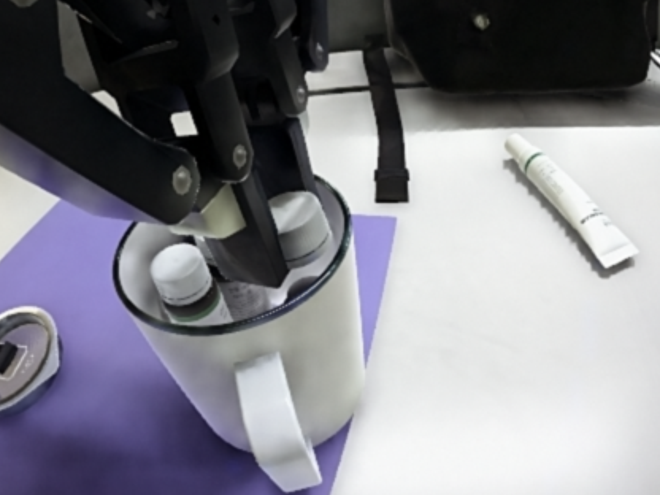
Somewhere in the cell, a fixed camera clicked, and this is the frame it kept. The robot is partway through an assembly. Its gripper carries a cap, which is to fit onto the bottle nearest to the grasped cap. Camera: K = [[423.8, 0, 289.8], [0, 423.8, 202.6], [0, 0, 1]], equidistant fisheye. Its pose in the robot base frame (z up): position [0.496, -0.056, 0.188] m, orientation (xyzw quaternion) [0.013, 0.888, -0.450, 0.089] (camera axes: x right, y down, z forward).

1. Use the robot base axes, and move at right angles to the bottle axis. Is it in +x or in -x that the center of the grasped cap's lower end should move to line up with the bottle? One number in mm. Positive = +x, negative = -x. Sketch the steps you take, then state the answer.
Move right ≈ 0.4 mm, along [-0.98, -0.18, 0.00]
Move away from the camera ≈ 0.0 mm, along [0.18, -0.98, 0.00]
x: 0.4 × -0.98 + 0.0 × 0.18 = -0.4 mm
Answer: -0.4
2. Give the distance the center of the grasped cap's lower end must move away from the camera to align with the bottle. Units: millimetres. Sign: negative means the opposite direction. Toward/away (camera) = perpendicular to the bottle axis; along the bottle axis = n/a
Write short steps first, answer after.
Leading end at (298, 245), bottle at (309, 292)
Gap along the axis ≈ 22.2 mm
Pushed straight on, it lands at (308, 293)
Its miss has a component of 0.1 px toward the camera
Scale that way ≈ 2.16 px/mm
Offset = 0.1 / 2.16 = 0.0 mm
Answer: 0.0
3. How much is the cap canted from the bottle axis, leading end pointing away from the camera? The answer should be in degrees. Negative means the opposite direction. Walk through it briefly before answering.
If it were straight, the cap would be seen about 49° from end-on
It's seen about 54° from end-on
Its upper end leans 54 - 49 = 5° away from the camera, so its leading end points toward the camera
Answer: -5
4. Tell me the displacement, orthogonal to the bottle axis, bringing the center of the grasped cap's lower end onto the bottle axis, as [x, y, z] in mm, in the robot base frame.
[-0.4, -0.1, 0.0]
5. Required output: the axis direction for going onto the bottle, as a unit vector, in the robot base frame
[0.00, 0.00, -1.00]
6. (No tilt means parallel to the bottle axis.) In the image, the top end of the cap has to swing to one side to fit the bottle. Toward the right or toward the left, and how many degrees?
Toward the right, 9°
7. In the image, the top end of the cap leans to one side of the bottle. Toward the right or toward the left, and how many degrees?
Toward the left, 9°
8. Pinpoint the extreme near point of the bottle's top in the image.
(313, 310)
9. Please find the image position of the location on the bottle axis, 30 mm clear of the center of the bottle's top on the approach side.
(295, 225)
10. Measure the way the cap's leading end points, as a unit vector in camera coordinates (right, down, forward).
[0.33, 0.80, 0.51]
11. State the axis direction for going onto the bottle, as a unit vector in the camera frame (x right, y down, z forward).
[0.17, 0.80, 0.58]
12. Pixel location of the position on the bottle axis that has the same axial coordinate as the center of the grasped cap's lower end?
(299, 245)
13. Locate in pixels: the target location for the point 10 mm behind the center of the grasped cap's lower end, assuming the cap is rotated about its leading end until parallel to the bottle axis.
(293, 220)
